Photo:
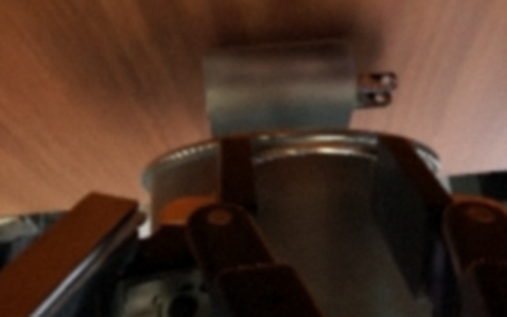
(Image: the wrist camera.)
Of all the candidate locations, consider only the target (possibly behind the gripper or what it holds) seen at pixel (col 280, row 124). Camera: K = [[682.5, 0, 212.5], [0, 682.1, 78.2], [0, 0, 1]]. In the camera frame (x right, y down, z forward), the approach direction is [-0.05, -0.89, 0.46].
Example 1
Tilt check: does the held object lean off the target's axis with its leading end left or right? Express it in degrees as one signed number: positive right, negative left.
2
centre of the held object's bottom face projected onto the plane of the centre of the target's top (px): [282, 131]
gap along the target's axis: 15.3 mm

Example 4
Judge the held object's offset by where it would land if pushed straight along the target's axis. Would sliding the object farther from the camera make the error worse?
Yes
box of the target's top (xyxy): [205, 100, 358, 146]
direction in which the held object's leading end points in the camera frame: [-0.03, -0.92, 0.39]
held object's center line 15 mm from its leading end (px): [290, 219]

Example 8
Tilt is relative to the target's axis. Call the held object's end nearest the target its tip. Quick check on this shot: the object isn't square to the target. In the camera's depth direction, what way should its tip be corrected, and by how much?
Away from the camera, 4°

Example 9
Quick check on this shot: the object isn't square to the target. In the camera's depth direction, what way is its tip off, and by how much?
Toward the camera, 4°

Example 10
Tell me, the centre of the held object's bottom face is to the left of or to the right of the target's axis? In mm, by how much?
right, 0.5 mm

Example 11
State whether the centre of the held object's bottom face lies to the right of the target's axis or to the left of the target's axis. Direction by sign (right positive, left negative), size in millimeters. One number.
0.5
